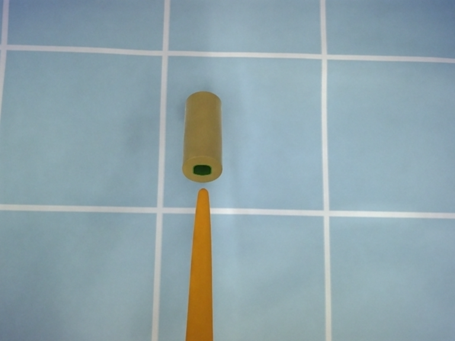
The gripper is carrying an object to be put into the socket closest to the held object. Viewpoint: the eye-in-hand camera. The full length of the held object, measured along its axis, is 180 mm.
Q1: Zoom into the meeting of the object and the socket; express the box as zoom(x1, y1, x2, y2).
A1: zoom(130, 130, 260, 260)
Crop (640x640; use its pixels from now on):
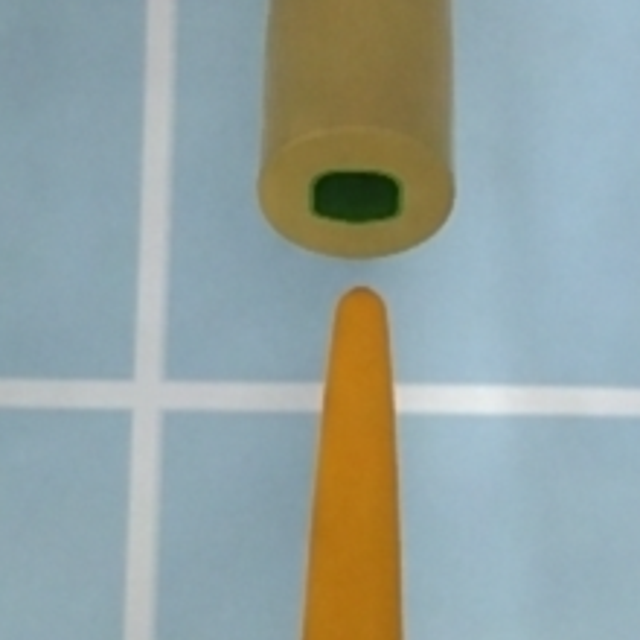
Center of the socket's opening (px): (356, 197)
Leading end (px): (361, 290)
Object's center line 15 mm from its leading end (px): (357, 445)
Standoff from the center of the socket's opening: 0.54 cm
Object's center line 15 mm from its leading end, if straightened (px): (358, 444)
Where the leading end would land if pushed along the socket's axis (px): (362, 238)

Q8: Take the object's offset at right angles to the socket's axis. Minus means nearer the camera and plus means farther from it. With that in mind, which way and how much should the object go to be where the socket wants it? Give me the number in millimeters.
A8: -5.2 mm

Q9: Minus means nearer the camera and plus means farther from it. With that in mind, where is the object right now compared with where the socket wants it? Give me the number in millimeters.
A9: +5.2 mm
